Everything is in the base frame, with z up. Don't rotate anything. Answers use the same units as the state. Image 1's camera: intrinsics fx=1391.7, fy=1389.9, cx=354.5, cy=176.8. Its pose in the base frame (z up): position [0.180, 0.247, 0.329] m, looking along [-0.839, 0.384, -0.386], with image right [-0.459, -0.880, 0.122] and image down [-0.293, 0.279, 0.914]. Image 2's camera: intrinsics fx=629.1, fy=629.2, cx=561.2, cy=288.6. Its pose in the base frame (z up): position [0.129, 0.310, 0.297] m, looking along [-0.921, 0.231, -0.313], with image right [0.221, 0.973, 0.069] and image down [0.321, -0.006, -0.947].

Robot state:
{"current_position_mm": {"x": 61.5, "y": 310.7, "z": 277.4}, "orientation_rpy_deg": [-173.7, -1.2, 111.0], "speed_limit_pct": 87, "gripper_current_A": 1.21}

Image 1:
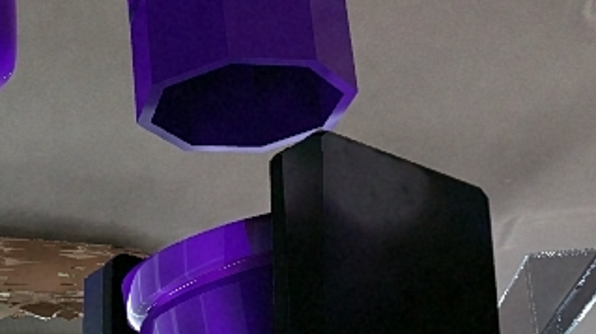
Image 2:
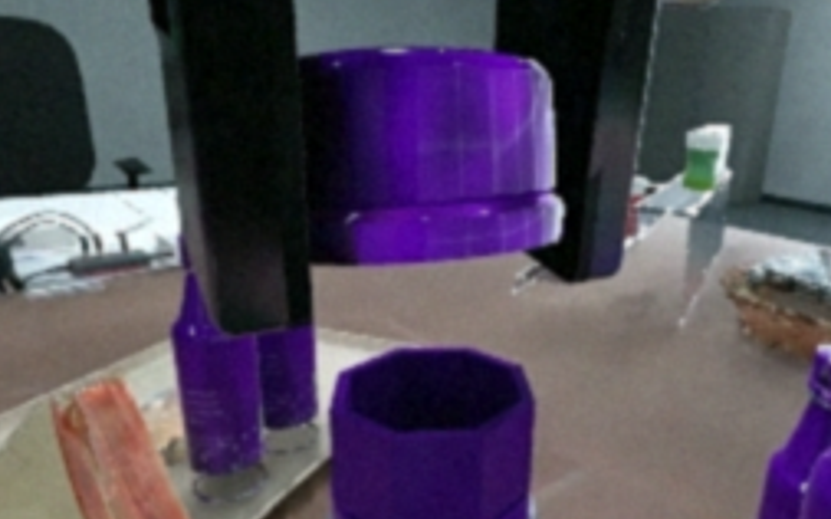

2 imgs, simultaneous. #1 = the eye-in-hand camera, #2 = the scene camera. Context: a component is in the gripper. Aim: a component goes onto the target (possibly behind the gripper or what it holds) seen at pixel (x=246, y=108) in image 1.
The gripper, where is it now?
{"x": 61.5, "y": 310.7, "z": 277.4}

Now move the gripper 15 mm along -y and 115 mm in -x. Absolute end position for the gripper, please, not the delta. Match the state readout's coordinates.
{"x": -53.5, "y": 295.7, "z": 277.4}

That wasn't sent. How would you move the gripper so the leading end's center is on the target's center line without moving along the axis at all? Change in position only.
{"x": -1.8, "y": 1.3, "z": 0.0}
